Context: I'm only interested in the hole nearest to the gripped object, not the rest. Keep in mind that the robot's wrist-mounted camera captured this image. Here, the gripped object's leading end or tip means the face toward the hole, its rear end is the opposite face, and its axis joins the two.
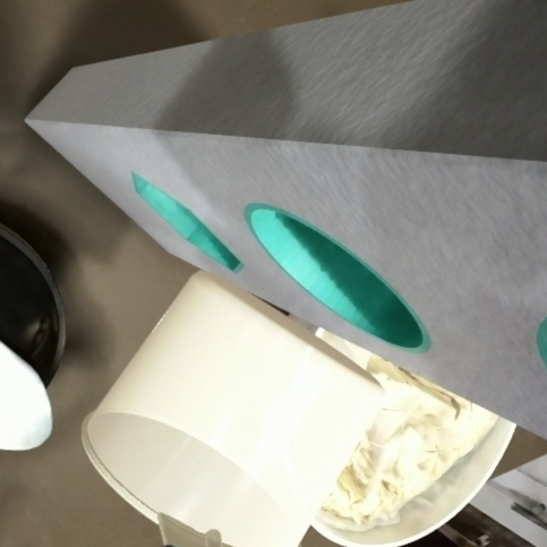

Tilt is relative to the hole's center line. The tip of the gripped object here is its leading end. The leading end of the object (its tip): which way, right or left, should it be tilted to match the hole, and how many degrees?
Right, 5°

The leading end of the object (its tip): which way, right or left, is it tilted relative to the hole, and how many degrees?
Left, 5°

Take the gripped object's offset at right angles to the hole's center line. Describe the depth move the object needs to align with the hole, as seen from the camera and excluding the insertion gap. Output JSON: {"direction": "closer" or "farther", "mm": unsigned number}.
{"direction": "farther", "mm": 12}

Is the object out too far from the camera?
No

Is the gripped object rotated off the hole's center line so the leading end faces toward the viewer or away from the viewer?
Toward
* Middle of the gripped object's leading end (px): (295, 326)
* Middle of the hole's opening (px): (334, 282)
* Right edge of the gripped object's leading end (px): (387, 387)
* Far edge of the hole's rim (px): (320, 300)
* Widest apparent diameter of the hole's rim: 214 px
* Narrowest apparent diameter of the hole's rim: 54 px
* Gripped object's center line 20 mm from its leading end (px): (240, 411)
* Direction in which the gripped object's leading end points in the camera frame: [0.55, -0.84, -0.05]
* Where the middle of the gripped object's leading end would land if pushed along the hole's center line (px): (341, 268)
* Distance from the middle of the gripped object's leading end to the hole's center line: 12 mm
